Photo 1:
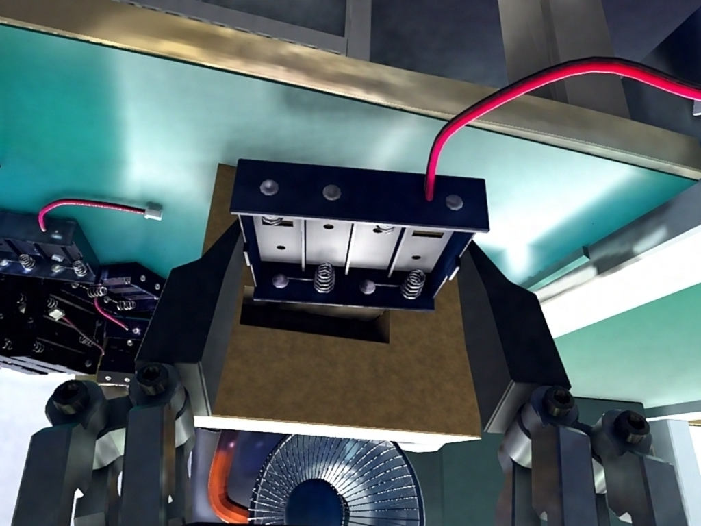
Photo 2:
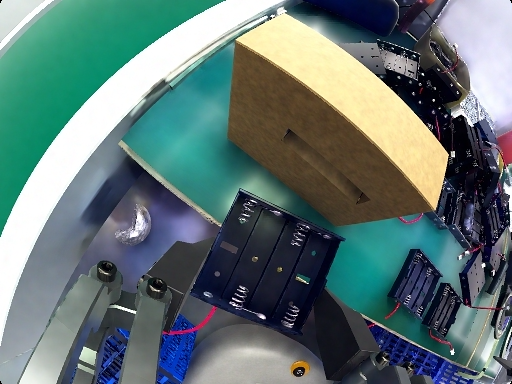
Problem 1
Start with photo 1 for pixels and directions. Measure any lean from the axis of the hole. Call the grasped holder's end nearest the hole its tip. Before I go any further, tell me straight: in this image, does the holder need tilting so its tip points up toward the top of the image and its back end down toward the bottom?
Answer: Yes
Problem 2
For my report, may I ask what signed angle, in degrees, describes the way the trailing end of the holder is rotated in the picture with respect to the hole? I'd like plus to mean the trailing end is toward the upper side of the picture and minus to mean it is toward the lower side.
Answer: +2.2°
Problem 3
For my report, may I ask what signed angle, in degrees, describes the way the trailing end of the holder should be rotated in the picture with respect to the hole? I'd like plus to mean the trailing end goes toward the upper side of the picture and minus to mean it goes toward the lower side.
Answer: -2.2°
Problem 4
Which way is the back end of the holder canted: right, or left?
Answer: It's canted left.
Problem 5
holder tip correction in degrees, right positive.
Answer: -13.7
